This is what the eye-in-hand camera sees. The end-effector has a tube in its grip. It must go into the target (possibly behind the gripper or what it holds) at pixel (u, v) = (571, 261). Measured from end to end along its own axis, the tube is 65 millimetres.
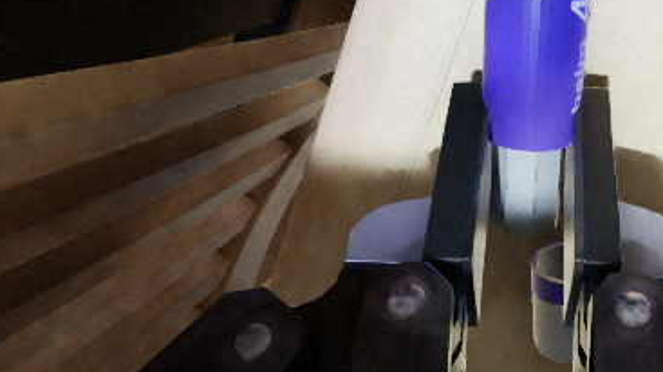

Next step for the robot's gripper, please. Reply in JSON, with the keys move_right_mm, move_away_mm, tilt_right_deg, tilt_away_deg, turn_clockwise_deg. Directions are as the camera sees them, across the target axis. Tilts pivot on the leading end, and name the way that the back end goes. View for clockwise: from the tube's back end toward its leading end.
{"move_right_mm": 9.6, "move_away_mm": 9.8, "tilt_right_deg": -5, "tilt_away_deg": 2, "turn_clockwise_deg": 0}
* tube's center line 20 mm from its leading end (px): [530, 123]
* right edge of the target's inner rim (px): [606, 261]
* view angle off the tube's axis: 61°
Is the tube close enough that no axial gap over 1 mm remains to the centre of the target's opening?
no
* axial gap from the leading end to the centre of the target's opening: 15.2 mm
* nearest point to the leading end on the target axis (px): [571, 197]
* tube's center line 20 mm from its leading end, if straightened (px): [520, 121]
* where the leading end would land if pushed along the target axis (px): [526, 287]
